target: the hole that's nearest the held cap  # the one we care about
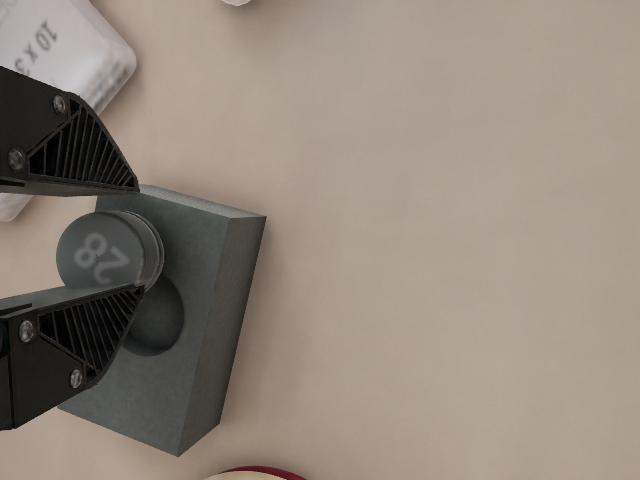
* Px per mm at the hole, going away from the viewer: 2.4
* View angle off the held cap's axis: 23 degrees
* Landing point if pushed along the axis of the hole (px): (135, 253)
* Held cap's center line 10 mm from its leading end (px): (108, 256)
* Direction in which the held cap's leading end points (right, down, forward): [0.07, -0.03, 1.00]
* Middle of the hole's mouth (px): (144, 312)
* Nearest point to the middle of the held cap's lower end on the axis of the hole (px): (130, 316)

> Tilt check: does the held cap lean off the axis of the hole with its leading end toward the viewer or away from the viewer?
Away
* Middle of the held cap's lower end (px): (121, 255)
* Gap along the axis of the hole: 8.5 mm
